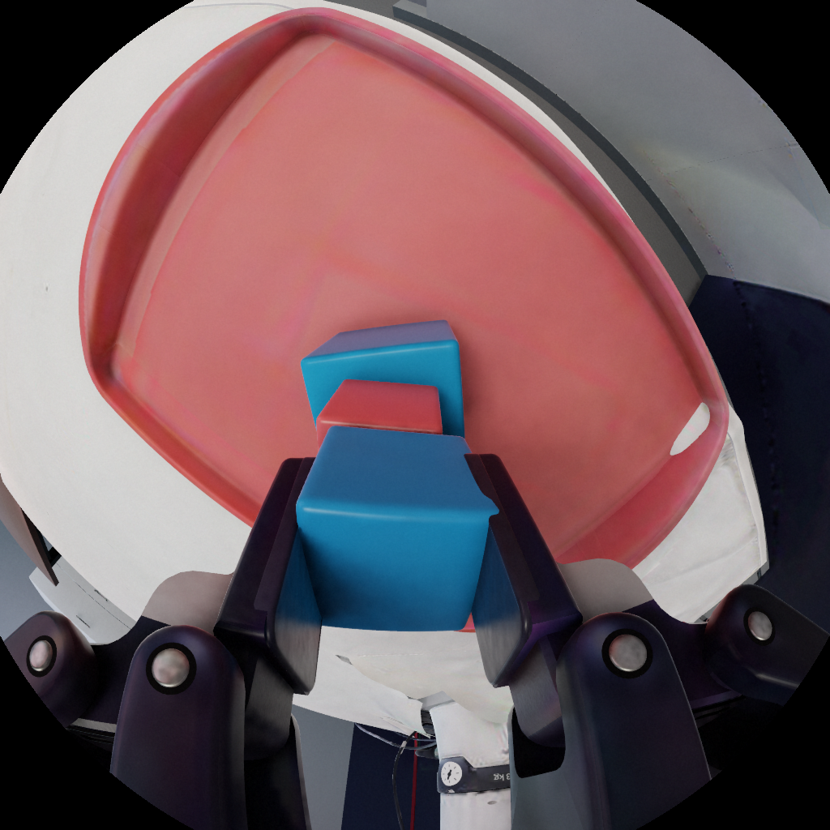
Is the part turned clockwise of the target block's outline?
Yes.
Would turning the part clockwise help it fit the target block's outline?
No.
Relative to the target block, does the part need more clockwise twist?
No.
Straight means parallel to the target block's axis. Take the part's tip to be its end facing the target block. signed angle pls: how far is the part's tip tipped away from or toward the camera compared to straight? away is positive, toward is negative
+6°
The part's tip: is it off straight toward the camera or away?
Away, by 6°.
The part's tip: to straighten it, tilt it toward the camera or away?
Toward, by 6°.
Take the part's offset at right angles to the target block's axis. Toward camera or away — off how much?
1 mm toward the camera.
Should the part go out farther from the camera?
Yes
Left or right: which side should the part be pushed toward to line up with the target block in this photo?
left
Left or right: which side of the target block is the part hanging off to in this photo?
right
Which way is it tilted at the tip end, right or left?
left
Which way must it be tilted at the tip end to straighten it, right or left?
right
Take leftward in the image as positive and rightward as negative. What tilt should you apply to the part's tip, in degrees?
-5°
